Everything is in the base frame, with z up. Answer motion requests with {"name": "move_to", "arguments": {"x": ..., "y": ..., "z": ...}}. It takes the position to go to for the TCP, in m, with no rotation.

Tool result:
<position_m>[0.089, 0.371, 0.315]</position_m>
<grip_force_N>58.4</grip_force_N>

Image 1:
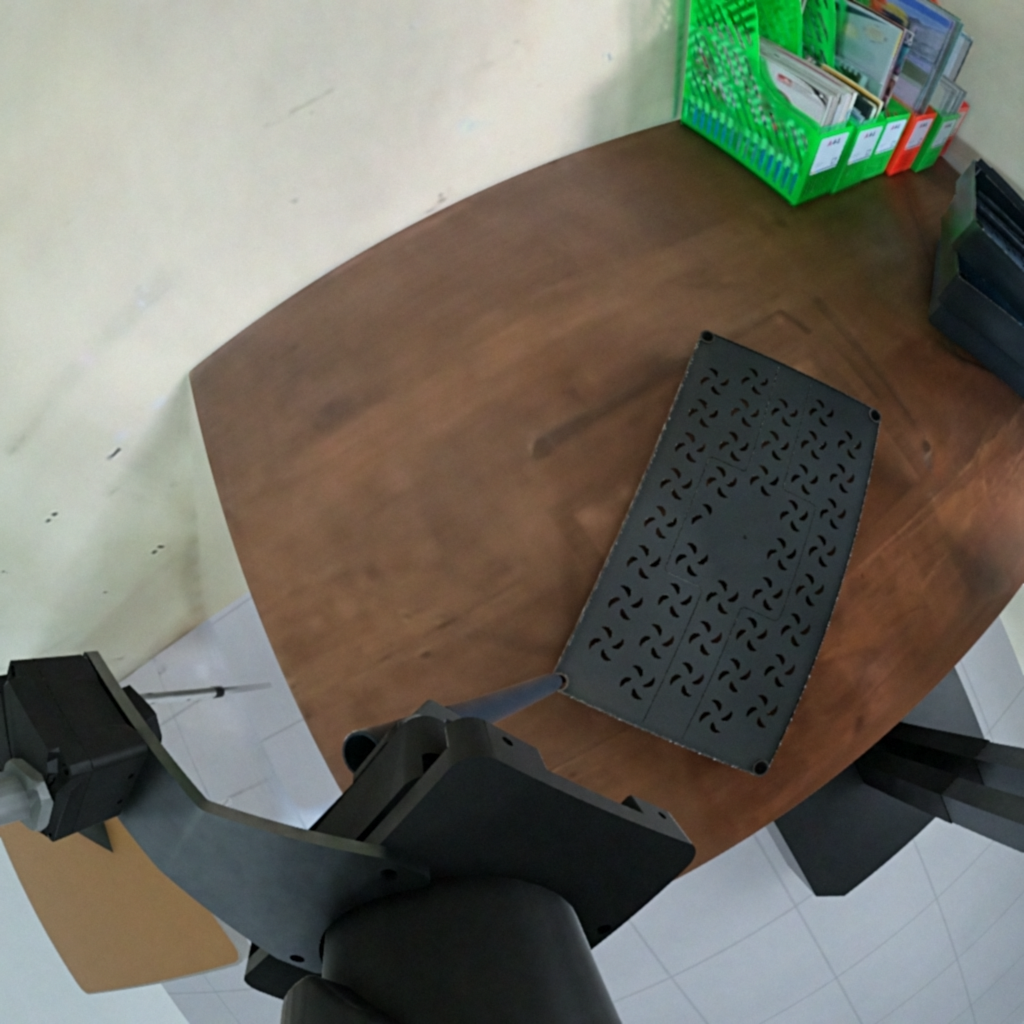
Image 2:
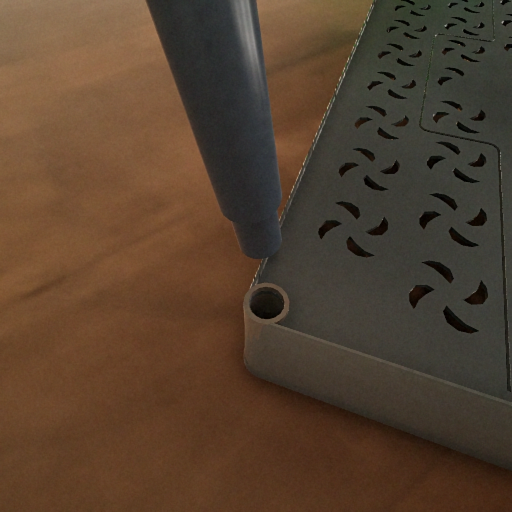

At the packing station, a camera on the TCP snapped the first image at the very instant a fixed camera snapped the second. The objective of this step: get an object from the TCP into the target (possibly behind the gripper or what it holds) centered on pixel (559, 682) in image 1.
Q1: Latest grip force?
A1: 58.4 N
